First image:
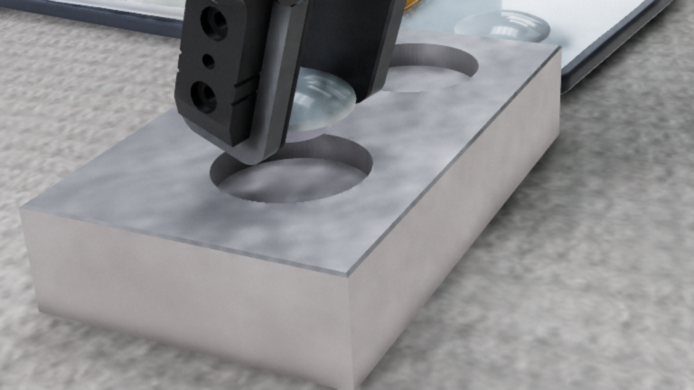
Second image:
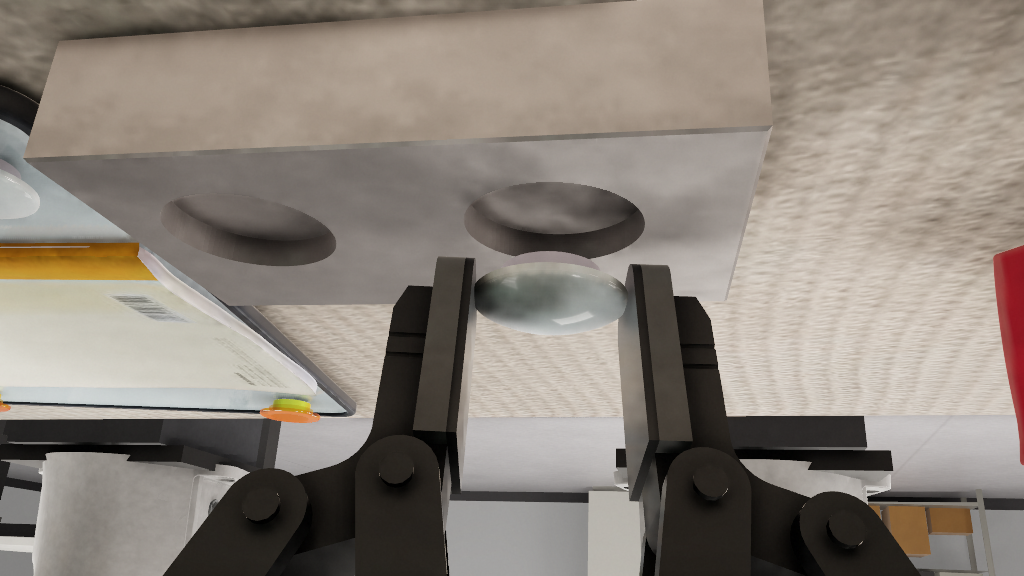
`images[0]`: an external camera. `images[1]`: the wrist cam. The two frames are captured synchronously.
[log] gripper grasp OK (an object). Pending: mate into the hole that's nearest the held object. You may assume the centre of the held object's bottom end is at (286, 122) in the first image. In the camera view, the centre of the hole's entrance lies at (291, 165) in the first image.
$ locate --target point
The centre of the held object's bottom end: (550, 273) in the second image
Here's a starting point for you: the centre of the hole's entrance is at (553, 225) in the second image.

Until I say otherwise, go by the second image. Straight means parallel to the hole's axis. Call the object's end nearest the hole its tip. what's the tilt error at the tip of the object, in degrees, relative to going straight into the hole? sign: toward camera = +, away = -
-3°

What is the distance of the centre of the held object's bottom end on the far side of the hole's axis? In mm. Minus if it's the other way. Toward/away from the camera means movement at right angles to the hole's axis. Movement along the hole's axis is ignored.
1

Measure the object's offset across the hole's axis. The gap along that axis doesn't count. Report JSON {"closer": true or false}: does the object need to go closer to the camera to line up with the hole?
{"closer": true}
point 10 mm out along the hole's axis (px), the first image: (288, 123)
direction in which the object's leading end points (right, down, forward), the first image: [0.00, 0.88, 0.48]
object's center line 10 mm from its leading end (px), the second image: (549, 322)
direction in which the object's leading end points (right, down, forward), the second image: [0.05, -0.91, 0.41]
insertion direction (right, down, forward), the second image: [0.05, -0.93, 0.36]
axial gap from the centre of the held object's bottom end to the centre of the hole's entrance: 10 mm
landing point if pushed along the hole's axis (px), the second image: (552, 227)
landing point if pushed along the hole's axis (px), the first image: (289, 164)

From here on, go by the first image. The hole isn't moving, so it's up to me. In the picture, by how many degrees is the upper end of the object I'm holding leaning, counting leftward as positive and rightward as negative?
-2°

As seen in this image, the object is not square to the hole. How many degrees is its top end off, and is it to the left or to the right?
2 degrees, to the right

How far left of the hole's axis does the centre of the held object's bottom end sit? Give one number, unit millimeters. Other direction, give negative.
0
